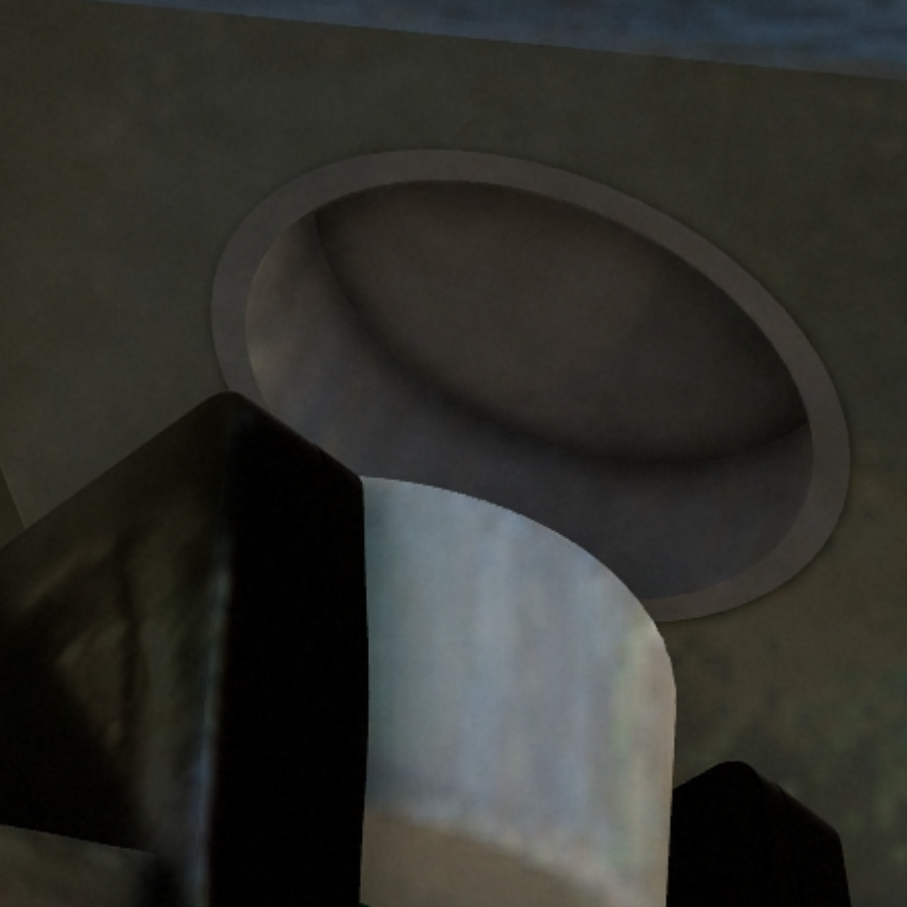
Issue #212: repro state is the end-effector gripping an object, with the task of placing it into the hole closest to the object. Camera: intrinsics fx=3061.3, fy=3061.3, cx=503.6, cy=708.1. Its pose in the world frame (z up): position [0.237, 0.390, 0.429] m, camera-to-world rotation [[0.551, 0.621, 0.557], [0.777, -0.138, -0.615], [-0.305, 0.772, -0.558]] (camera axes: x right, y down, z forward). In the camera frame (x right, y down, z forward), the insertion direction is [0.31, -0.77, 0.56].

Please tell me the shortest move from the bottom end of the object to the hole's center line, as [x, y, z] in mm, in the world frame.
[3.2, -0.2, 0.0]

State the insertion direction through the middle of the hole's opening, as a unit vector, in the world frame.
[0.00, 0.00, -1.00]

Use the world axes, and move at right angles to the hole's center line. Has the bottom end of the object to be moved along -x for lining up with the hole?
no

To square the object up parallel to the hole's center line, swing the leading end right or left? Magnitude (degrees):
right, 14°

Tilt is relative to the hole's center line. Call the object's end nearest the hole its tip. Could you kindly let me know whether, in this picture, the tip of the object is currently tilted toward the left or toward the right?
The tip is tilted toward the left.

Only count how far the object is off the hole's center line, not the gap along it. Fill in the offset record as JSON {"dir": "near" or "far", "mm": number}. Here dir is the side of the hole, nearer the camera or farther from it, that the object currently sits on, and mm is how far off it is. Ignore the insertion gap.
{"dir": "near", "mm": 2.2}

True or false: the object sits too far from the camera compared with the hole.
False

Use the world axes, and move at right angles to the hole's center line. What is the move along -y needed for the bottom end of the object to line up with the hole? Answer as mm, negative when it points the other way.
+0.2

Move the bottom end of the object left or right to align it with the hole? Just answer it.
right

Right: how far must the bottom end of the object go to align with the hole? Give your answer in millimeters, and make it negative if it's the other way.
+2.3

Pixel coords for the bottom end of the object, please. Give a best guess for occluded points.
x=362, y=664

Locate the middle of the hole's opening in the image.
x=524, y=404

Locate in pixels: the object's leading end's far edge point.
x=299, y=827

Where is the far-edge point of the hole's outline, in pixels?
x=454, y=564

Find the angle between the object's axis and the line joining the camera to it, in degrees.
54°

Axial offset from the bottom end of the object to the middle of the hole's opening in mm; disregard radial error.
20.4 mm

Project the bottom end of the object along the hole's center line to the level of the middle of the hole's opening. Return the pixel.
x=493, y=361
